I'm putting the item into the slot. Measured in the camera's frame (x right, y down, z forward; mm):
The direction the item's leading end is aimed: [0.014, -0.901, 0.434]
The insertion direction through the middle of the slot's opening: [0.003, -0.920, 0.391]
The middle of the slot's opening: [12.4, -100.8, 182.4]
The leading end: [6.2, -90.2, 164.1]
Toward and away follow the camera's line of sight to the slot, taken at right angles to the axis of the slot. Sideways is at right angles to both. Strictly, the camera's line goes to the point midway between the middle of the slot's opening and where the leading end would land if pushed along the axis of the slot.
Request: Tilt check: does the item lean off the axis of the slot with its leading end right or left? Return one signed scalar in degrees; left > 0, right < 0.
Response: 0
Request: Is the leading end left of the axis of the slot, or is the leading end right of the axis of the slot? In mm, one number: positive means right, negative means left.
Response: -5.3
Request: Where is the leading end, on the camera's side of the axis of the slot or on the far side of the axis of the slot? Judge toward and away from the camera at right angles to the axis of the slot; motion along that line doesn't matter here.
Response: camera's side
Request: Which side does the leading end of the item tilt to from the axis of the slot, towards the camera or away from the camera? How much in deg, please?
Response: 3° away
